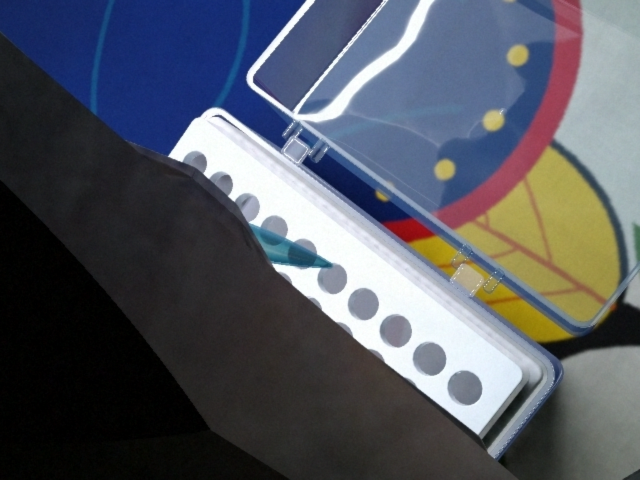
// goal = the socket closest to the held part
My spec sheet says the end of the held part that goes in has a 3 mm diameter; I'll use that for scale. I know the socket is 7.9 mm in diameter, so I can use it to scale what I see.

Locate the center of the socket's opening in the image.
[332, 278]
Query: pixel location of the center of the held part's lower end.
[330, 265]
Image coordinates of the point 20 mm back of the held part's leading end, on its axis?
[298, 256]
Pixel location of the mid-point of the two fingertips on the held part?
[184, 208]
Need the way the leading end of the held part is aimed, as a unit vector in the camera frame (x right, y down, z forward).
[0.37, 0.13, 0.92]
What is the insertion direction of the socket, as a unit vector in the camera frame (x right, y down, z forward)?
[0.37, 0.14, 0.92]
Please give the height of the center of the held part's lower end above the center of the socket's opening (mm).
2.3
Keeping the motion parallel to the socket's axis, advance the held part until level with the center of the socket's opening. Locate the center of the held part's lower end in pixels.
[333, 266]
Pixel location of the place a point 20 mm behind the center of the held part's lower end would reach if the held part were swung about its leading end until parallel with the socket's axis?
[298, 255]
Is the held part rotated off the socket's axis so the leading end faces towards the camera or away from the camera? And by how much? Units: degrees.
0°
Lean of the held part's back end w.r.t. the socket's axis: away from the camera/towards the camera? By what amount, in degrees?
0°
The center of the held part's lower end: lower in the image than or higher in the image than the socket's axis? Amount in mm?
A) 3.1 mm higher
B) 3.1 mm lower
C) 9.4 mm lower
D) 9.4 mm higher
A
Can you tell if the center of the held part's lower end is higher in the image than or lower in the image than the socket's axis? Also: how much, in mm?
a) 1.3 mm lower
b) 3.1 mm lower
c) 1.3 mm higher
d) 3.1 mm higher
d
